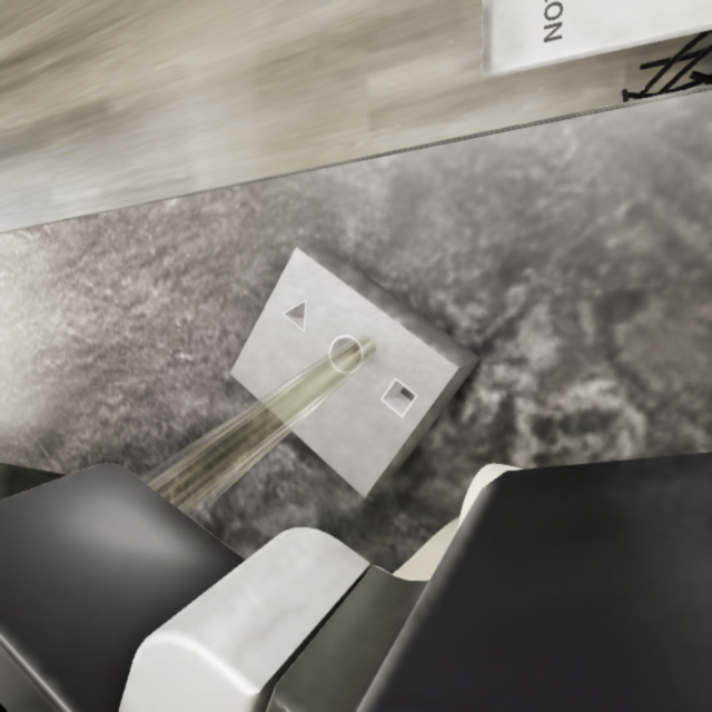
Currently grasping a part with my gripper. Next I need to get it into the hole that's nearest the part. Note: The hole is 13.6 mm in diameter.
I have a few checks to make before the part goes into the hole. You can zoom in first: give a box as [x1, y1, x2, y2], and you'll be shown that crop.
[300, 280, 430, 410]
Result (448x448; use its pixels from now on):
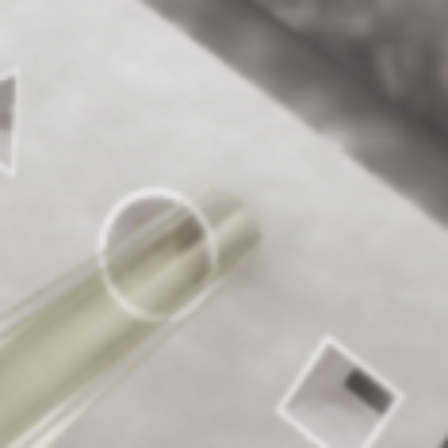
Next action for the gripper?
Tilt the part's back end 9 deg up in the image and 9 deg farther from the camera, pivoting on its leading end. Shift the part 1.3 mm down in the image and 8.6 mm farther from the camera. Then push it straight in.
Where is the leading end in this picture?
[215, 232]
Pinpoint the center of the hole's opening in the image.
[156, 255]
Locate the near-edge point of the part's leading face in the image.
[258, 223]
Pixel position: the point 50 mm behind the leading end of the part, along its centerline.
[55, 356]
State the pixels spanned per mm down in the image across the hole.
8.7
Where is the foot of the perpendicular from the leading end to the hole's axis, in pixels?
[150, 256]
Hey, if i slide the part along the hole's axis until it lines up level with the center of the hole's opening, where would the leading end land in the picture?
[220, 231]
